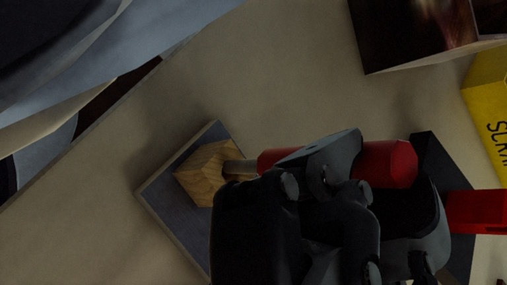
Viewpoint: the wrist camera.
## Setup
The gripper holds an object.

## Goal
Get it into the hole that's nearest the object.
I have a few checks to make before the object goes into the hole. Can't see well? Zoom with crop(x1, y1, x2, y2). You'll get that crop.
crop(200, 110, 300, 210)
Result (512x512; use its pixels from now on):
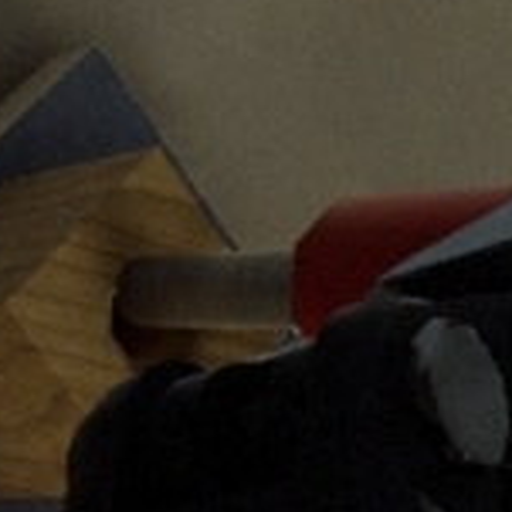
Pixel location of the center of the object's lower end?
(143, 290)
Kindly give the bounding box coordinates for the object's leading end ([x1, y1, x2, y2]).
[113, 255, 172, 326]
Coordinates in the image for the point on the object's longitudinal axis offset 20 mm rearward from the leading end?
(242, 289)
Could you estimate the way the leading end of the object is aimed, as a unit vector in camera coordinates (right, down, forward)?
[-0.60, 0.06, 0.80]
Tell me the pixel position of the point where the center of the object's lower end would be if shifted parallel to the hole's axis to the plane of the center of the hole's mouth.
(138, 291)
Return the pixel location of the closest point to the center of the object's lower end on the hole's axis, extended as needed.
(158, 317)
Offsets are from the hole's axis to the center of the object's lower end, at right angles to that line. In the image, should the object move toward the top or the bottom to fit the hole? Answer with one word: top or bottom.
bottom
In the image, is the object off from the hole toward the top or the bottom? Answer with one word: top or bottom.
top
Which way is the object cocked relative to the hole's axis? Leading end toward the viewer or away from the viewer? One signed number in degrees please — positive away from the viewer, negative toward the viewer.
4
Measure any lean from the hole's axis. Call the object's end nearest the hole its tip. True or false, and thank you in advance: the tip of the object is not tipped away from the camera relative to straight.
False
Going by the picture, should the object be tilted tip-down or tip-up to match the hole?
tip-down
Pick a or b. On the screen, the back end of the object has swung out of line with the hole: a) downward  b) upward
a
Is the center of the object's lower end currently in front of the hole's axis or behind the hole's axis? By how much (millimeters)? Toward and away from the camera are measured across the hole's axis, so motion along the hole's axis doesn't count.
1.8 mm in front
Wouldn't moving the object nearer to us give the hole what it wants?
No
